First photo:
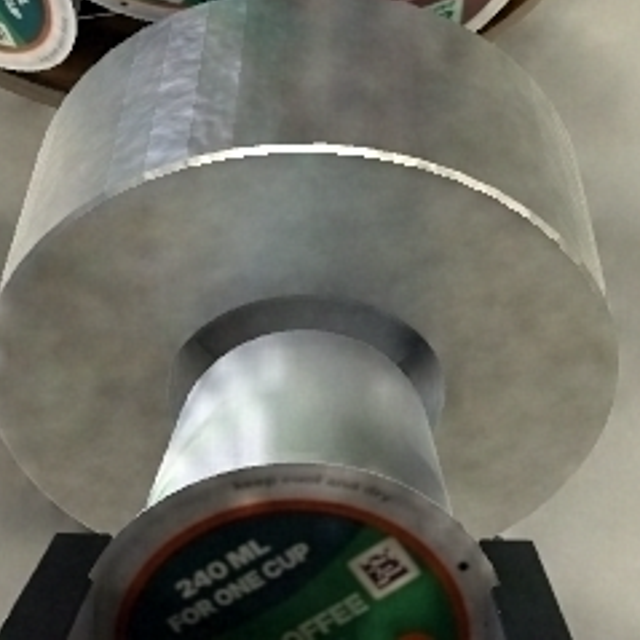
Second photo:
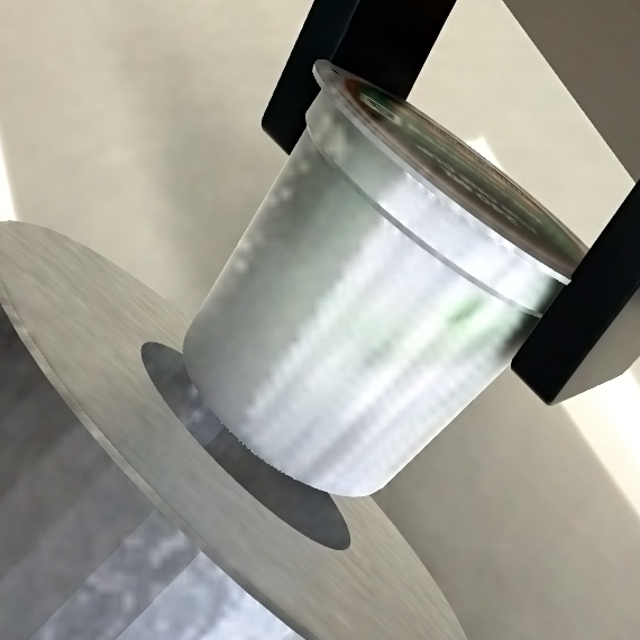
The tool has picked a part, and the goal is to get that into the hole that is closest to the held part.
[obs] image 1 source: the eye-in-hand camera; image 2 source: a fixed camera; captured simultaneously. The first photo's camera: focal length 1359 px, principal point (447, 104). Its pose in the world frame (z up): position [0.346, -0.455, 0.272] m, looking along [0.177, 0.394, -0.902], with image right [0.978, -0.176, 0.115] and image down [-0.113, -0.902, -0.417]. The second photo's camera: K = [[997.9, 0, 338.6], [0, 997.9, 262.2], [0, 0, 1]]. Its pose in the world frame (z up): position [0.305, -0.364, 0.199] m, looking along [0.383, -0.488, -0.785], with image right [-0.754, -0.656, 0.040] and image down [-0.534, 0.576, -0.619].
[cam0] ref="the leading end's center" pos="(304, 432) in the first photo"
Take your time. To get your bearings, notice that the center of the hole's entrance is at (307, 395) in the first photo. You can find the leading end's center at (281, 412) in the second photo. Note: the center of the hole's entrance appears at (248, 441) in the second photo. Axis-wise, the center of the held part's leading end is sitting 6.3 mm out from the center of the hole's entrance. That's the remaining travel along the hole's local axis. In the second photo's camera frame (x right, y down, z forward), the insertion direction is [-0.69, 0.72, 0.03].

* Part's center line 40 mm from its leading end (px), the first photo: (294, 622)
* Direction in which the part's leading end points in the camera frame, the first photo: [-0.07, -0.34, 0.94]
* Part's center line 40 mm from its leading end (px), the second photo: (449, 198)
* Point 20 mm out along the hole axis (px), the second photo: (343, 343)
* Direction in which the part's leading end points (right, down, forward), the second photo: [-0.58, 0.76, 0.28]
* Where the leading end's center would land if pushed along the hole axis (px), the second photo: (251, 443)
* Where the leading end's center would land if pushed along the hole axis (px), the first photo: (305, 399)

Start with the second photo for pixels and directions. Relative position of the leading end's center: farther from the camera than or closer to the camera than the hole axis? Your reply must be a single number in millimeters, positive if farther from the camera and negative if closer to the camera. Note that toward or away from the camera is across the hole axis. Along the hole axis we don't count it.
0.6

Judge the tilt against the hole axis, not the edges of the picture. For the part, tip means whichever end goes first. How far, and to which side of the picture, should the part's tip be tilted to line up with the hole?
6° to the left

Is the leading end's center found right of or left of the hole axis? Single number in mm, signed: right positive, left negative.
0.5

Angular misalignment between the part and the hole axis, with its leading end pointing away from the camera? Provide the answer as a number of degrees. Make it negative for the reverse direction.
15
